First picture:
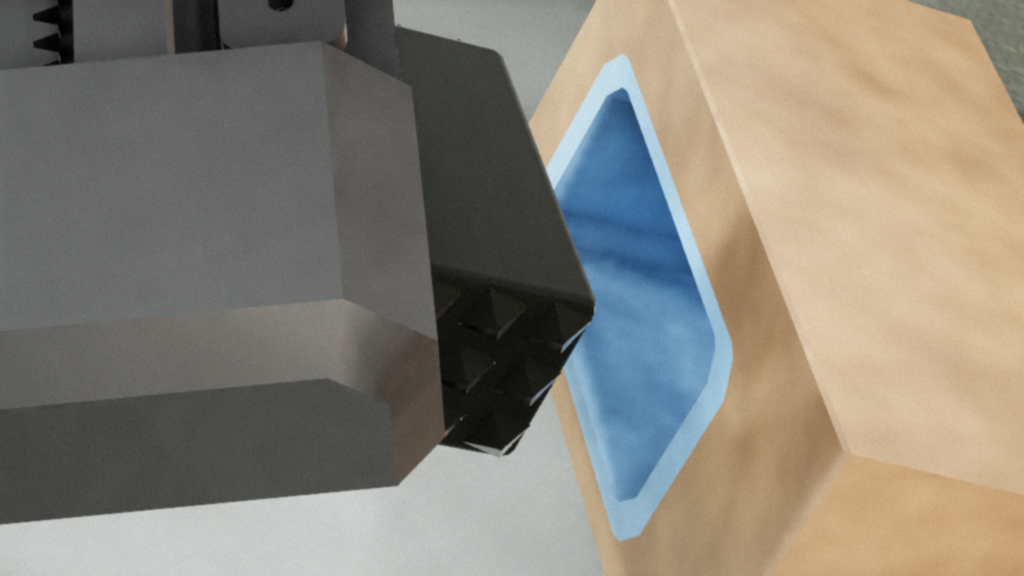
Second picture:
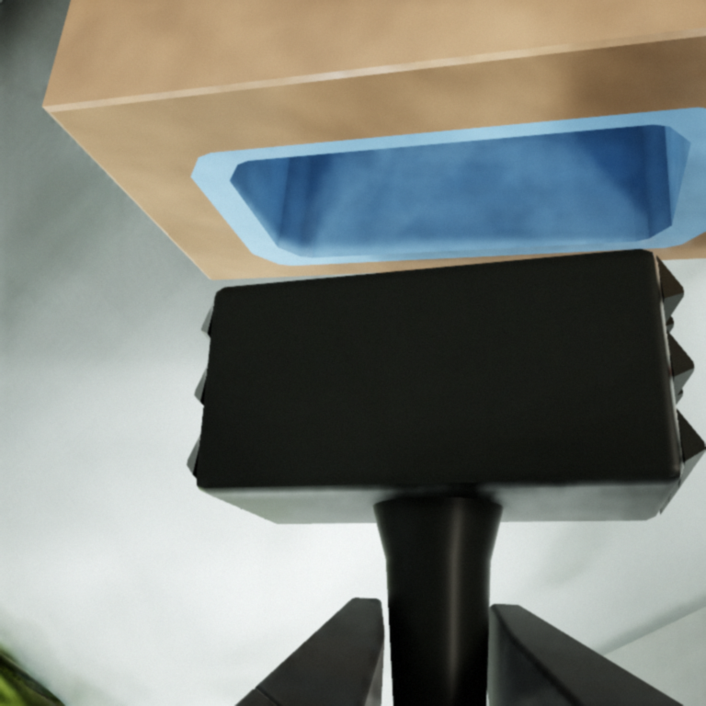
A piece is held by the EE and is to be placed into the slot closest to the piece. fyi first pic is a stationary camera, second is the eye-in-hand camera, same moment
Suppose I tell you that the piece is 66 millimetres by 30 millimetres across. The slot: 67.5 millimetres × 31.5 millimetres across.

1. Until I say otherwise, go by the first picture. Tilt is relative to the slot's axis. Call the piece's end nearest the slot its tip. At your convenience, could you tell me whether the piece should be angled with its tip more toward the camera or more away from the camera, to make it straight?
Toward
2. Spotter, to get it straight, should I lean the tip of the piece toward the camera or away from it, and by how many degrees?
Toward the camera, 3°
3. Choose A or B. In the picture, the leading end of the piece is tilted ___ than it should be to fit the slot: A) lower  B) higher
B
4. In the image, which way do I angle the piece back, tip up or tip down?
Tip down
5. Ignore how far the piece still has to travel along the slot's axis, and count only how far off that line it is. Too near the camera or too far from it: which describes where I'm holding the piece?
Too far from it.
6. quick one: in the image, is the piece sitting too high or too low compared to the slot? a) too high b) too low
a
